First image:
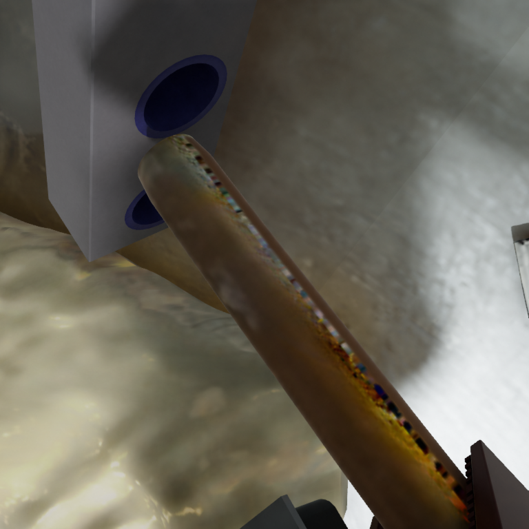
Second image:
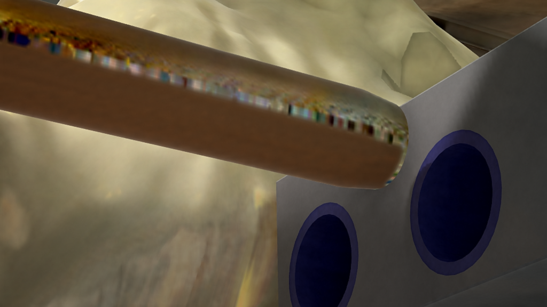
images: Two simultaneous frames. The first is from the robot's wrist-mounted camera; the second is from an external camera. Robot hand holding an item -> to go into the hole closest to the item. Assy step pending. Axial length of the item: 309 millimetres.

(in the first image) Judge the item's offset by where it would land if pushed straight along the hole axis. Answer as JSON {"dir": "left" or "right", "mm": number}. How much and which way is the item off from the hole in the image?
{"dir": "left", "mm": 18}
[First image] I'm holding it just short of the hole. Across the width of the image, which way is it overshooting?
To the left.
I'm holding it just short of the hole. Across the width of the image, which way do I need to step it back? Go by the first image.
To the right.
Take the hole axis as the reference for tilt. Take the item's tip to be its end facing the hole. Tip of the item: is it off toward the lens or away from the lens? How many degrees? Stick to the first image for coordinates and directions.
Away from the lens, 2.9°
